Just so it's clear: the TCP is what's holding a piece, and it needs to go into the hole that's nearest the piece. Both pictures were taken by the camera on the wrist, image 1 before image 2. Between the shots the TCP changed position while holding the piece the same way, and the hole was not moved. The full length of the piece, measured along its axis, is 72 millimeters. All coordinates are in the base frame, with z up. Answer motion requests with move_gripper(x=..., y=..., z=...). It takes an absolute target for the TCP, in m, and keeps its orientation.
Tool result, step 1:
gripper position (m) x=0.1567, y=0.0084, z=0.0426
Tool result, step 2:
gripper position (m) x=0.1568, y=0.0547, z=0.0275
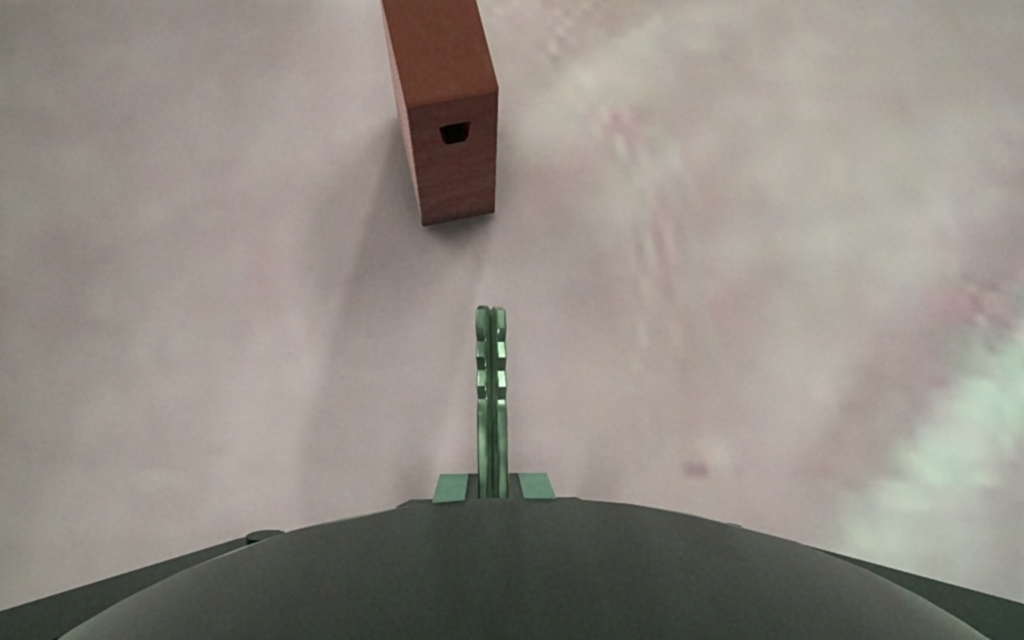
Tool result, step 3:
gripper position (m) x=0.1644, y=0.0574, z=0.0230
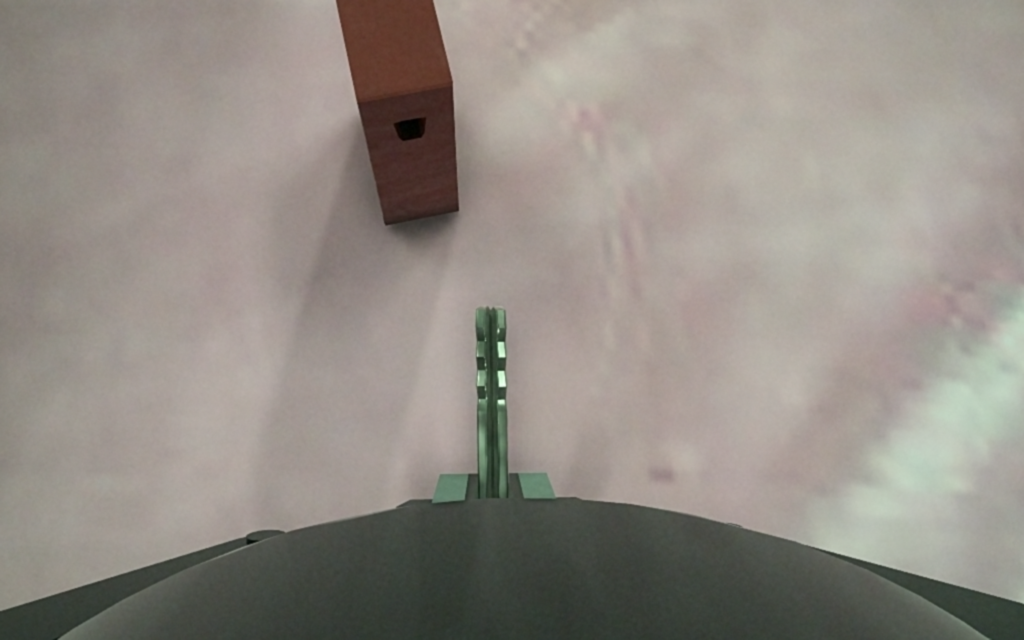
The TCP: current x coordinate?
0.1644 m
